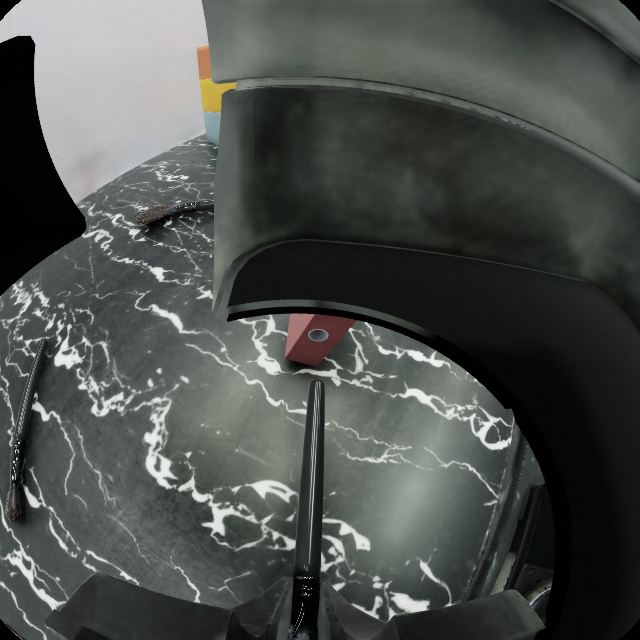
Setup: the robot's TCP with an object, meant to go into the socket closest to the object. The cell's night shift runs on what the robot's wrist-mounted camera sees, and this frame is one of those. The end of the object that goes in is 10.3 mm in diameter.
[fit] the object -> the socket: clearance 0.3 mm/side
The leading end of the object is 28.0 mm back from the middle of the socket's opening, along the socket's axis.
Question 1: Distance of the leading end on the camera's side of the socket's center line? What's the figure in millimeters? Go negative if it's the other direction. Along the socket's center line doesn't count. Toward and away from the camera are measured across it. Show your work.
Leading end at x=317, y=379, socket at x=318, y=335
Gap along the axis ≈ 28.0 mm
Pushed straight in, it lands at x=319, y=340
Its miss has a component of 4.8 px away from the camera
Scale that way ≈ 0.96 px/mm
Offset = 4.8 / 0.96 = 5.0 mm
Final answer: -5.0
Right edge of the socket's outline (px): x=327, y=335
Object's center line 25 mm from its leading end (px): x=315, y=420
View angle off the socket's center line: 53 deg
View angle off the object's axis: 62 deg
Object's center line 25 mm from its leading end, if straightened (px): x=315, y=420
